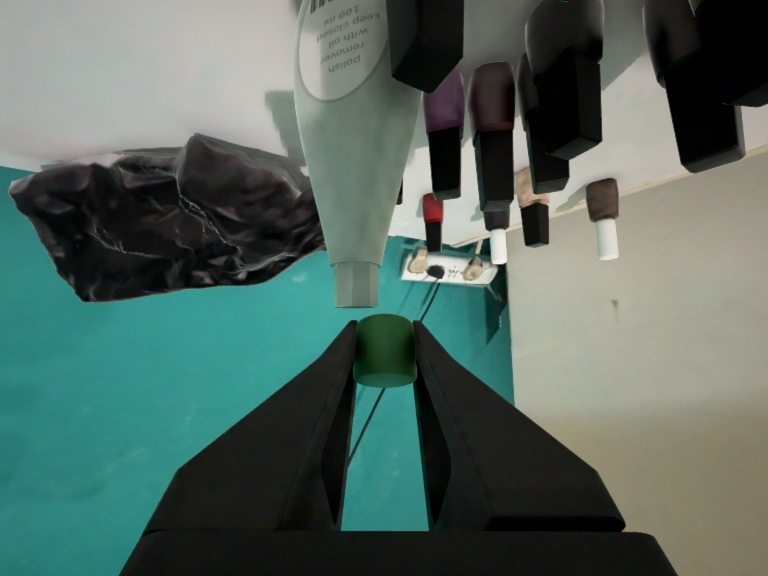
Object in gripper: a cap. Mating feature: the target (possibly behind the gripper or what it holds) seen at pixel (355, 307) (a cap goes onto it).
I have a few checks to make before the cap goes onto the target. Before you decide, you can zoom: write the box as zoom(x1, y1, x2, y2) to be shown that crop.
zoom(270, 230, 450, 410)
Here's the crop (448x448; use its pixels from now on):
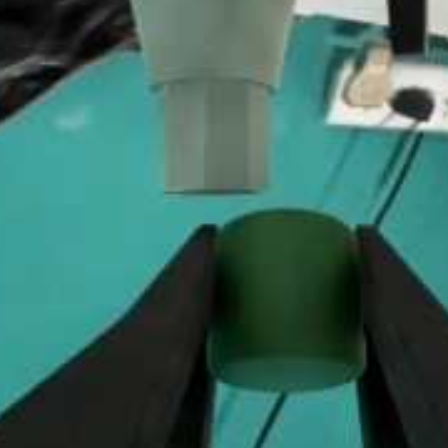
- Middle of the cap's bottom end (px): (285, 236)
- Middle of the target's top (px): (213, 192)
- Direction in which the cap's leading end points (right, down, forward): [0.00, -0.84, 0.54]
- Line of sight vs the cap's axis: 65°
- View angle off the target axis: 87°
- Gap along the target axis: 7.2 mm
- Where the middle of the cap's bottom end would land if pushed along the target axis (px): (285, 191)
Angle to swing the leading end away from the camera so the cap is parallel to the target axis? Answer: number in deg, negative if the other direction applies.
-26
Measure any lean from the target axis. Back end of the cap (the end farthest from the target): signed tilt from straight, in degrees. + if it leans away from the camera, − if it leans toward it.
-26°
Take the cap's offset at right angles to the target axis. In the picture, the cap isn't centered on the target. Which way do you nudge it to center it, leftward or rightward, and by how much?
Leftward, 11.5 mm
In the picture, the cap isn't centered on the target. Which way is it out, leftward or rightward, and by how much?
Rightward, 11.5 mm
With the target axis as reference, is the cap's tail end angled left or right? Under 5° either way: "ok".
ok
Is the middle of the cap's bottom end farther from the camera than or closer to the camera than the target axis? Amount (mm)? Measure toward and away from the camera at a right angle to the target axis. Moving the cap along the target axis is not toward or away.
Hard to tell from this view: probably between 17.0 mm closer and 6.0 mm farther. I'd look again from closer, or from another side.
